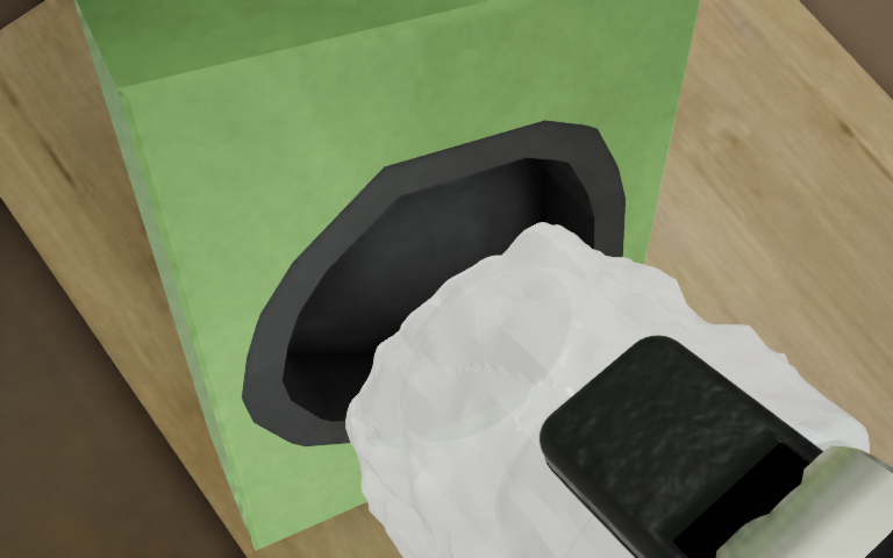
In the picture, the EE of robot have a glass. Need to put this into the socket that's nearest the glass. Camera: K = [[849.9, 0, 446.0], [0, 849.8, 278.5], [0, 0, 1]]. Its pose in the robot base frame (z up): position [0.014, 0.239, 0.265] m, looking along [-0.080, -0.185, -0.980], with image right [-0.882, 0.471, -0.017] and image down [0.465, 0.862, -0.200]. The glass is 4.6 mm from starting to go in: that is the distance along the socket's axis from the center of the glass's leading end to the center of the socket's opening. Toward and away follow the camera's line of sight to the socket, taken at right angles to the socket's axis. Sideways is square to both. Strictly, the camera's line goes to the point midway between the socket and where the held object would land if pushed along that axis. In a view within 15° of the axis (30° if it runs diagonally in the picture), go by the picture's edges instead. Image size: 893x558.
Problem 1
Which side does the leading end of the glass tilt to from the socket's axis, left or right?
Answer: Left
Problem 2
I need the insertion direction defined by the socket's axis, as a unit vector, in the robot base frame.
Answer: [0.08, -0.86, -0.51]
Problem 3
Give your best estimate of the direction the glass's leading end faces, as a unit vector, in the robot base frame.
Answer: [0.20, -0.83, -0.52]
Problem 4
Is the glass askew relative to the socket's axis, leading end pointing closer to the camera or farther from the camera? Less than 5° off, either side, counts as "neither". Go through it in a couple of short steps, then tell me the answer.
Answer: Leading end at (478, 354)
10 mm back along its center line: (512, 388)
If it were straight, that would be at (507, 392)
The difference has a component of 0.2 px closer to the camera
At about 3.13 px/mm, that's 0.2 / 3.13 = 0.1 mm
Its back end leans asin(0.1 / 10) = 1° that way, so its leading end points farther from the camera
Answer: neither
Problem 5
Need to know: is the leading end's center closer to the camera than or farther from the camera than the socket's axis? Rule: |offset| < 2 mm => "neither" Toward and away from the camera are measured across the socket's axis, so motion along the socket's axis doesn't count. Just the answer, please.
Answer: Farther
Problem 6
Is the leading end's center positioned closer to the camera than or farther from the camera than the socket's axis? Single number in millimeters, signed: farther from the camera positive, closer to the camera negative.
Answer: 10.0
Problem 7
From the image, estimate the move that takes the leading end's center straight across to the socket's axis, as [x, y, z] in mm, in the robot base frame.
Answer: [0.3, -5.1, 8.6]
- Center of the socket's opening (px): (451, 305)
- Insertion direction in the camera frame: [-0.46, -0.60, 0.65]
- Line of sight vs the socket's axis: 51°
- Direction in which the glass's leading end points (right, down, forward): [-0.56, -0.52, 0.65]
